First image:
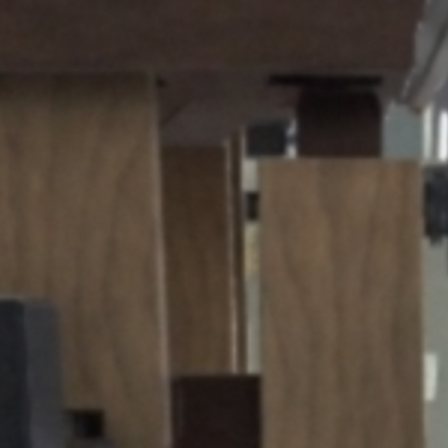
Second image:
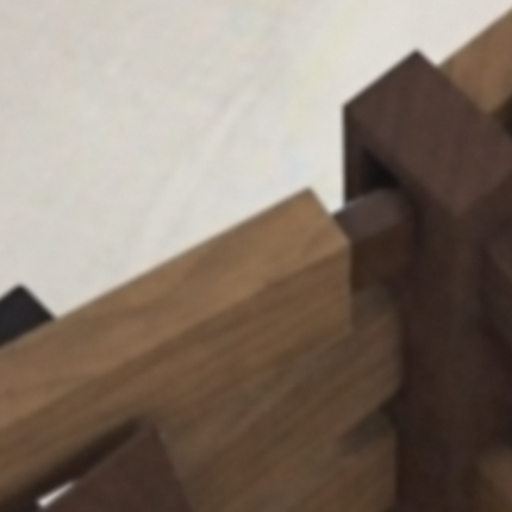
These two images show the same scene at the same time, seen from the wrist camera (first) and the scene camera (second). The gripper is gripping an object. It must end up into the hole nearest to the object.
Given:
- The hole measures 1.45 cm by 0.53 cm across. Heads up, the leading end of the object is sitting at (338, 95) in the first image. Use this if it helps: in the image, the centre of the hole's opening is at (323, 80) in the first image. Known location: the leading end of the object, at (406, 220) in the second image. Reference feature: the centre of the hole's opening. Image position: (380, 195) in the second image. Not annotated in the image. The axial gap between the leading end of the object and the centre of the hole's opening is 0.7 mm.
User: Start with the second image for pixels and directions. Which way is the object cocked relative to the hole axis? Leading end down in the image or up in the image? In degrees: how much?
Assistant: 10 degrees down
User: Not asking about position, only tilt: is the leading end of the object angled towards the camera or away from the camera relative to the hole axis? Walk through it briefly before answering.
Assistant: If it were straight, the object would be seen about 70° from end-on
It's seen about 75° from end-on
Its back end leans 75 - 70 = 5° away from the camera, so its leading end points towards the camera
Final answer: towards
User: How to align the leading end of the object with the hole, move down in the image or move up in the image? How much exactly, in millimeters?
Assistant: 4.1 mm up
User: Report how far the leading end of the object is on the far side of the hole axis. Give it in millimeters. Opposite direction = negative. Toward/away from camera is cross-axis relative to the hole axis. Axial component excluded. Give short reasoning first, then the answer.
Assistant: The second image: leading end at (406, 220), hole at (380, 195)
The first image: leading end at (338, 95), hole at (323, 80)
Let g be the gap along the axis, d the offset away from the second image's camera, and s the offset downward in the second image
s ≈ 4.1 mm
In the second image it looks -0.6 mm out along the axis: 0.94 g + 0.34 d = -0.6
In the first image it looks 2.0 mm across the axis (right is positive): -0.92 d - 0.39 s = 2.0
Solving: g = 0.8 mm, d = -3.9 mm
Final answer: -3.9
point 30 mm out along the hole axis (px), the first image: (327, 308)
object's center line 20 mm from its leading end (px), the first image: (340, 238)
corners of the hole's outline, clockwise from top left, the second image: (363, 148), (397, 180), (396, 242), (363, 210)
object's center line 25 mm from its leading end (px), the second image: (220, 319)
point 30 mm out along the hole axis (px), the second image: (185, 347)
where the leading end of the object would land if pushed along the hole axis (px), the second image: (411, 216)
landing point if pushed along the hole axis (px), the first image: (337, 89)
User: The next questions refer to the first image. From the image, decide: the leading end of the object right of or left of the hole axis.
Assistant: right
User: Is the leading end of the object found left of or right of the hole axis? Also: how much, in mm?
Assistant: 2.0 mm right
